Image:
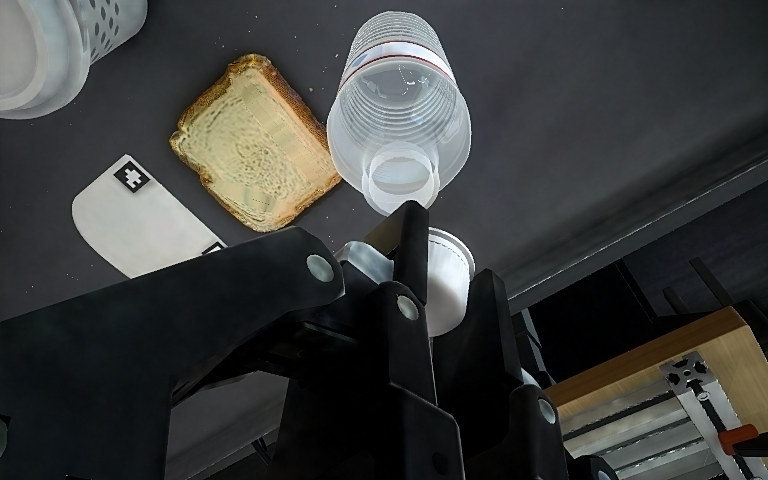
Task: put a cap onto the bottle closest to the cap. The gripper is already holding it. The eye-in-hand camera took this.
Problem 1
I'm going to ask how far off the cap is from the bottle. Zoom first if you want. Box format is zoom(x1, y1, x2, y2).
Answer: zoom(280, 130, 520, 370)
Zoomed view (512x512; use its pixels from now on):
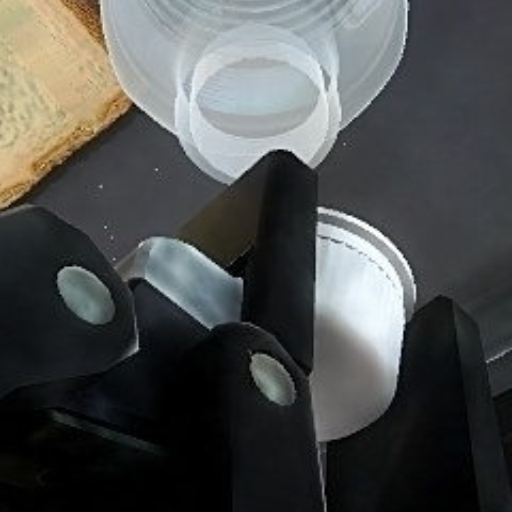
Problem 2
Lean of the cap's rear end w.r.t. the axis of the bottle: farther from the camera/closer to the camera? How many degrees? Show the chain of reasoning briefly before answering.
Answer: Leading end at (310, 285)
10 mm back along its center line: (298, 339)
If it were straight, that would be at (315, 332)
The difference has a component of 6.7 px farther from the camera
At about 6.35 px/mm, that's 6.7 / 6.35 = 1.1 mm
Its rear end leans asin(1.1 / 10) = 6° that way, so its leading end points closer to the camera
=> Farther, 6 deg
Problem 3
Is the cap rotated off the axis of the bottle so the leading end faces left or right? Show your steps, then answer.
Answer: Leading end at (310, 285)
10 mm back along its center line: (298, 339)
If it were straight, that would be at (315, 332)
The difference has a component of 18.0 px left
At about 8.11 px/mm, that's 18.0 / 8.11 = 2.2 mm
Its rear end leans asin(2.2 / 10) = 13° that way, so its leading end points right
=> Right
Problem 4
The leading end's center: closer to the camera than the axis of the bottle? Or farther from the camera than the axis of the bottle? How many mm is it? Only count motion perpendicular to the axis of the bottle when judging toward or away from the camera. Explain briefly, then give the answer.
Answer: Leading end at (310, 285), bottle at (259, 121)
Gap along the axis ≈ 38.2 mm
Pushed straight on, it lands at (294, 146)
Its miss has a component of 27.8 px farther from the camera
Scale that way ≈ 5.56 px/mm
Offset = 27.8 / 5.56 = 5.0 mm
=> Farther, 5.0 mm
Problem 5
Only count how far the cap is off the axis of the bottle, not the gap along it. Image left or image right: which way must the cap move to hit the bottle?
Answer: Image left
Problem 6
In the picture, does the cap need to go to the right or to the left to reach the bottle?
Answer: It needs to go to the left.
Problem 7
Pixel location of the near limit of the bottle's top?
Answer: (253, 57)
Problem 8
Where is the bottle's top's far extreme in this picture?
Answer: (265, 182)
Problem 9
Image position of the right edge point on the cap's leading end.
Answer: (415, 292)
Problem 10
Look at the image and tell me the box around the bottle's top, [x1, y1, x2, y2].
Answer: [190, 58, 328, 181]
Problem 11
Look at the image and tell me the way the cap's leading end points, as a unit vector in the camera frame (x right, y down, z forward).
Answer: [0.21, -0.63, 0.74]
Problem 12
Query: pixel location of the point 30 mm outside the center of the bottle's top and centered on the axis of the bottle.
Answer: (265, 223)
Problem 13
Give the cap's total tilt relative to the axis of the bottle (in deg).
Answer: 14 deg
